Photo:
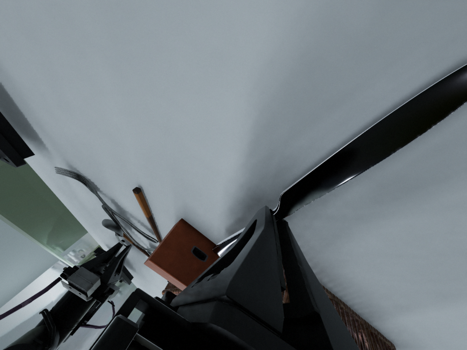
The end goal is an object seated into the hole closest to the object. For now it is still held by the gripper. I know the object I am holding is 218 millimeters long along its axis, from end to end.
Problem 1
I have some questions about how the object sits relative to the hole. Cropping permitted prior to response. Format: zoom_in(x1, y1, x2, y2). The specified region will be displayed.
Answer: zoom_in(160, 200, 260, 300)
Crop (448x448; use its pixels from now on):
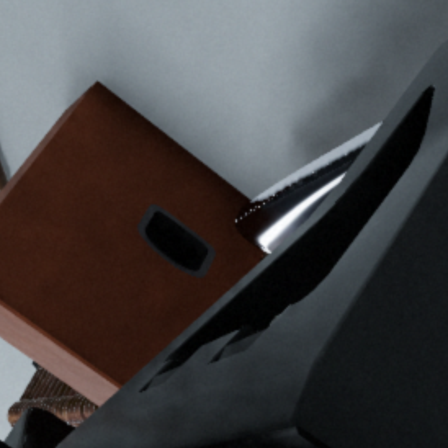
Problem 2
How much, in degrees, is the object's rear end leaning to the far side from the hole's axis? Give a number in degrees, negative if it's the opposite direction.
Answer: -1
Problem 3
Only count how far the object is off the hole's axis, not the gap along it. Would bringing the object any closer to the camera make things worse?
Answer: No
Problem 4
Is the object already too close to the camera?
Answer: No
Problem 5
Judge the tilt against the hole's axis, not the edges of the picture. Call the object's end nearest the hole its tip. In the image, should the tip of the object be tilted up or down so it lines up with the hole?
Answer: up
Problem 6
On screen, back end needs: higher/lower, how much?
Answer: Lower, 7°
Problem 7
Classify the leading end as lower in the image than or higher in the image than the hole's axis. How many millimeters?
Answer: lower, 6.0 mm
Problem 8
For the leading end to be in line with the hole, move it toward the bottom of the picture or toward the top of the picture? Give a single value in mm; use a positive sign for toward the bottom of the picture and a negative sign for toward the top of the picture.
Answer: -6.0
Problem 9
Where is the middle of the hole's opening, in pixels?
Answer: (176, 242)
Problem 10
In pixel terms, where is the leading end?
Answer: (252, 239)
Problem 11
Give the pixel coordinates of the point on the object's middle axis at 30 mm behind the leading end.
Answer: (309, 201)
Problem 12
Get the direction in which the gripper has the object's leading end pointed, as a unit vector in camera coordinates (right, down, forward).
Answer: [-0.51, 0.60, 0.62]
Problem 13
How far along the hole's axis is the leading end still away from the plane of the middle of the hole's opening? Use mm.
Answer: 30.1 mm
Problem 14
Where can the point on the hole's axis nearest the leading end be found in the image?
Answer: (224, 222)
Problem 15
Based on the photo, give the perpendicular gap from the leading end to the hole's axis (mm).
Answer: 8.9 mm
